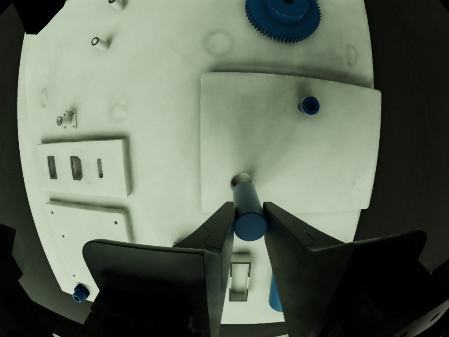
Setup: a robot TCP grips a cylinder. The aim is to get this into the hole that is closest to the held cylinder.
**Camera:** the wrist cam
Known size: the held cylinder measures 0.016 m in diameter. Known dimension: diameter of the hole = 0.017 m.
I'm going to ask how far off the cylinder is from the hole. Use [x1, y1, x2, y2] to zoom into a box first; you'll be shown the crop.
[190, 170, 290, 270]
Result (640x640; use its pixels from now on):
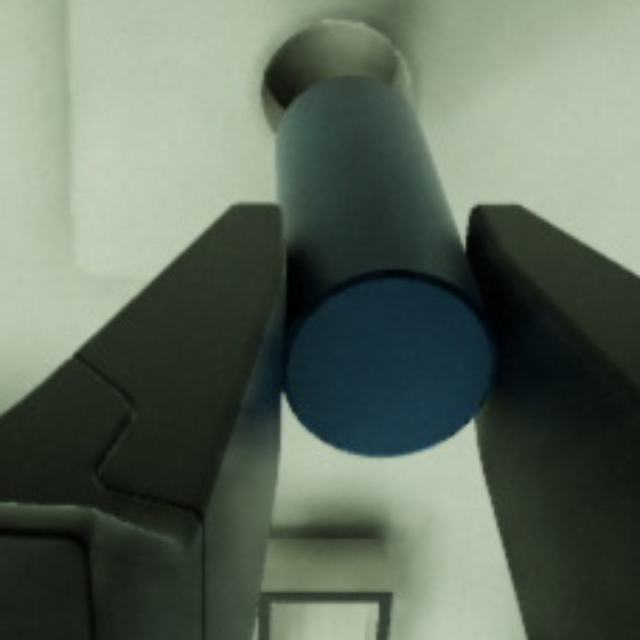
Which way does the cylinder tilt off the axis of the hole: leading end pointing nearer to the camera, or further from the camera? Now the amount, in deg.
0 degrees
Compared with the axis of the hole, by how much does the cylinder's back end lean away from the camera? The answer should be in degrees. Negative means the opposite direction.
0
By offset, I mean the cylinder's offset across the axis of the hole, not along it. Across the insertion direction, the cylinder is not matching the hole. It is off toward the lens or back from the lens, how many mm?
Back from the lens, 1.8 mm.
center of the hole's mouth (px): (336,92)
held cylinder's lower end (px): (349,145)
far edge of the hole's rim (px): (350,161)
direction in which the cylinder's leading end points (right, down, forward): [0.03, -0.22, 0.97]
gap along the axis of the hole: 13.3 mm
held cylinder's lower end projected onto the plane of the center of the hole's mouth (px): (341,107)
